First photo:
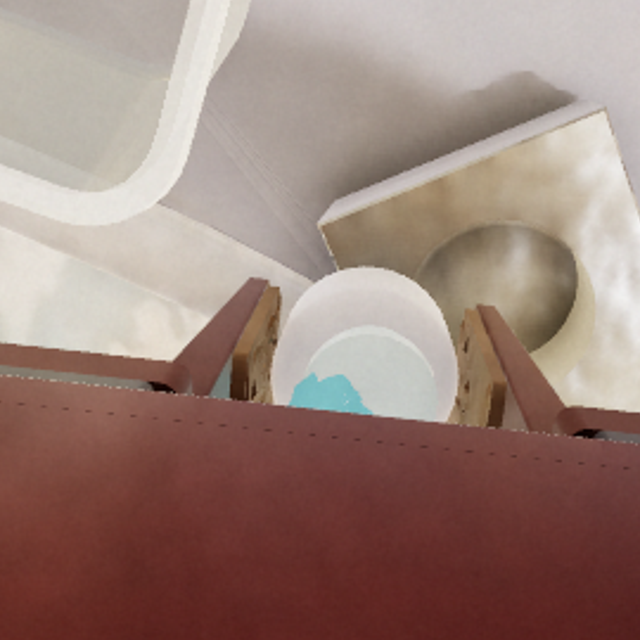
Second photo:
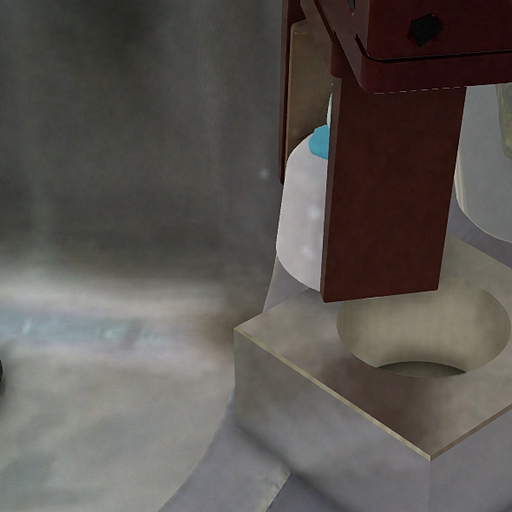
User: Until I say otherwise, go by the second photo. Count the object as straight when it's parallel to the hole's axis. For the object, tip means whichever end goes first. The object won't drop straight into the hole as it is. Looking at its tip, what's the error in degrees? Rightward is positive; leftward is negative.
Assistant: -6°
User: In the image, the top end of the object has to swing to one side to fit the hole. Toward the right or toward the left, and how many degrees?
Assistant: Toward the left, 6°
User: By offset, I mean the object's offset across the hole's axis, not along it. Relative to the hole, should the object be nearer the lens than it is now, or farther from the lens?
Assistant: Nearer
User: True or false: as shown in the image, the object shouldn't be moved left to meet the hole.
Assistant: True
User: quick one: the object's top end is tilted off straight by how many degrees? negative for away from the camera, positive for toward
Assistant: +2°
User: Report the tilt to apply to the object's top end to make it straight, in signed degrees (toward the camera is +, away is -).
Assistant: -2°
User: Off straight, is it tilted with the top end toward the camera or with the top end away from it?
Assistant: Top toward
